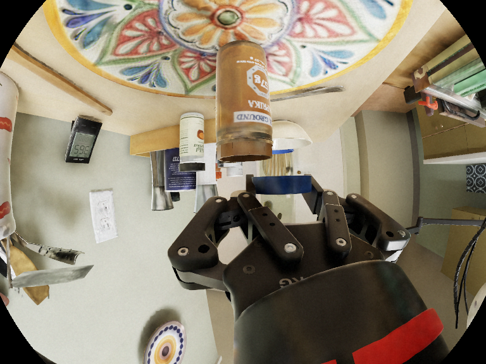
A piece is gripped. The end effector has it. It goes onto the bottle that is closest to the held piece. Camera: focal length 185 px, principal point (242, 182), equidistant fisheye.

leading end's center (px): (281, 176)
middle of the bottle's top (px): (245, 159)
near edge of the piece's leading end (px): (284, 175)
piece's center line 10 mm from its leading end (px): (281, 188)
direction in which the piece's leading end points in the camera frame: [-0.03, -1.00, -0.01]
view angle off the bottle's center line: 84 degrees
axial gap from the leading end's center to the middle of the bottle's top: 14.9 mm
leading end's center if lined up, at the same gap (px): (245, 177)
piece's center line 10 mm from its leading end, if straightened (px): (282, 188)
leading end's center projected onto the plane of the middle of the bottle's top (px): (280, 158)
